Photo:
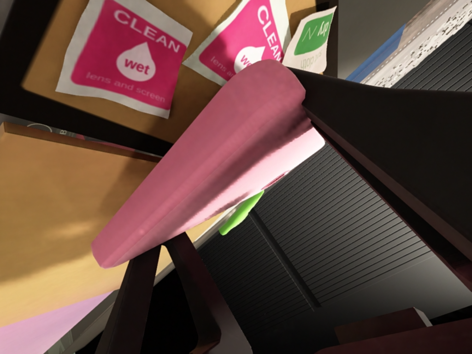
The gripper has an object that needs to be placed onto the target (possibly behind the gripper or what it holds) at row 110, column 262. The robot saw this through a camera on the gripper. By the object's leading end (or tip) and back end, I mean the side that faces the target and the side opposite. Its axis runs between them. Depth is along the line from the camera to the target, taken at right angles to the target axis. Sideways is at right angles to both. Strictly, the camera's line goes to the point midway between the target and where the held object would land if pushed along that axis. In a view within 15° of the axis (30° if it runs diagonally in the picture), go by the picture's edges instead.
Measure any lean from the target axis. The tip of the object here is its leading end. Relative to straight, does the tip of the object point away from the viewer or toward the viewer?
toward

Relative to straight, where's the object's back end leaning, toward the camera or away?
It's leaning away from the camera.

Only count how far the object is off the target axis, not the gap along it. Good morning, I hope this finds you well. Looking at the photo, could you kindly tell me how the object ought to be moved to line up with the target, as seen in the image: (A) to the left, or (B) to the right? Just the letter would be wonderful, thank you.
B

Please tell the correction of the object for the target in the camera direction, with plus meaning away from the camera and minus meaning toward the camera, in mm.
-9.7 mm

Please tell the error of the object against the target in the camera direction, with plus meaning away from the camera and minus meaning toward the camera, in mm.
+9.7 mm
